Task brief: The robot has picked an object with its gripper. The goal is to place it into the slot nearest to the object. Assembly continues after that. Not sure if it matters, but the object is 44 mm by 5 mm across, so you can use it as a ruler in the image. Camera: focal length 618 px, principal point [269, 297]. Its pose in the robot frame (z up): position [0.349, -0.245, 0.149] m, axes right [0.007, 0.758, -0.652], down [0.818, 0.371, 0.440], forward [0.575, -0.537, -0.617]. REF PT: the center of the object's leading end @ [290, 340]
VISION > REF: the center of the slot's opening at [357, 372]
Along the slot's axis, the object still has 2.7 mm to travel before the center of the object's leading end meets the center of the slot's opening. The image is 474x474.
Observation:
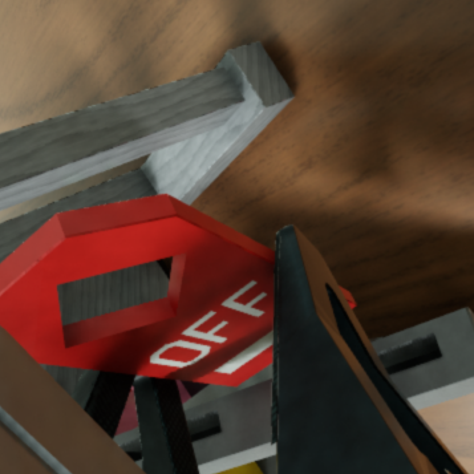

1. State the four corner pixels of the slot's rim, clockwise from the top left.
[281, 386], [433, 332], [442, 356], [287, 409]

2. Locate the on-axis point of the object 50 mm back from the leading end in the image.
[188, 311]

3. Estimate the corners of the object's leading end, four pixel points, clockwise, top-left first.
[229, 372], [349, 290], [357, 305], [236, 387]

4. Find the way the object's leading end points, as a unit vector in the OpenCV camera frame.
[0.47, 0.19, 0.86]

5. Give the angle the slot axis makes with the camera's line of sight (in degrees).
21.3°

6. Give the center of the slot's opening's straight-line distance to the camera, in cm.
17.1 cm

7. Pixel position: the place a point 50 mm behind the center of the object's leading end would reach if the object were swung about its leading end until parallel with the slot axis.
[190, 299]

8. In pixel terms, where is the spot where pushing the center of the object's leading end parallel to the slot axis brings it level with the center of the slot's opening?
[294, 342]

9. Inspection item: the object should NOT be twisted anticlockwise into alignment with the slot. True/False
True

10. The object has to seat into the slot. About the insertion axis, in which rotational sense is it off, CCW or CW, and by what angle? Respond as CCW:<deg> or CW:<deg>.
CCW:12.5

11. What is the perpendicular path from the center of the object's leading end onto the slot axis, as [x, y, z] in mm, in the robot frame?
[-0.2, 21.4, -0.7]

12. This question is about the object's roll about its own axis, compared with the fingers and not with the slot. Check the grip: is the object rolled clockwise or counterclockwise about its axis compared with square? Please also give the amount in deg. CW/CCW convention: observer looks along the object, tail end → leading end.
Counterclockwise, 10.8°

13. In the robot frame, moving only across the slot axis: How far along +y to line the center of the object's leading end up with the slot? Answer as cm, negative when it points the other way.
2.14

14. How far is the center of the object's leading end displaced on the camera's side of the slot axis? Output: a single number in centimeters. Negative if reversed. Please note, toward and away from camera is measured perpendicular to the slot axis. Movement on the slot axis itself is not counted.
-2.13

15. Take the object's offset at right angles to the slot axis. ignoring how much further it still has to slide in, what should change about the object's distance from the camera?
make it closer

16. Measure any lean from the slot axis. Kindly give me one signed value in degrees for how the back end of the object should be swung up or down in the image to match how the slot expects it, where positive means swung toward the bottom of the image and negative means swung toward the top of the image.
-2.9°

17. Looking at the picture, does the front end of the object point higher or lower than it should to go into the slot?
higher

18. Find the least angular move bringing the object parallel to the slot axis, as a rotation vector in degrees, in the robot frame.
[1, -3, 1]
